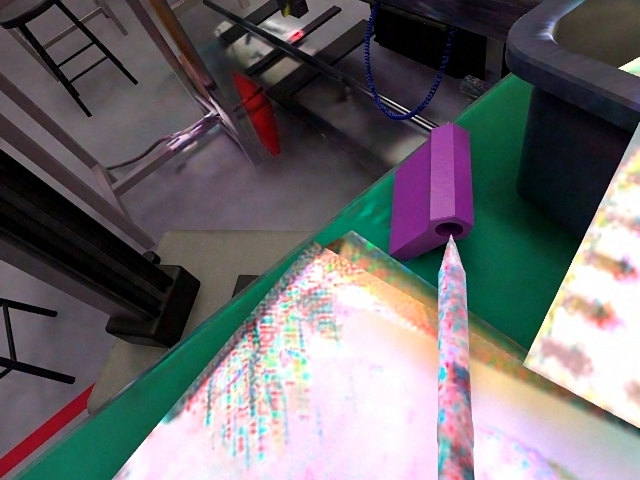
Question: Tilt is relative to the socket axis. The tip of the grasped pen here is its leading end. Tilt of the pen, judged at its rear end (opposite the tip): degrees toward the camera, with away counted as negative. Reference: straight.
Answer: 6°
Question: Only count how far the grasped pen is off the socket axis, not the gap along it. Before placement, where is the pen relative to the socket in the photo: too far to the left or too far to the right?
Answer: It's too far to the right.
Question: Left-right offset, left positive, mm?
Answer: -0.7 mm
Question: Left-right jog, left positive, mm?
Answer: 0.7 mm
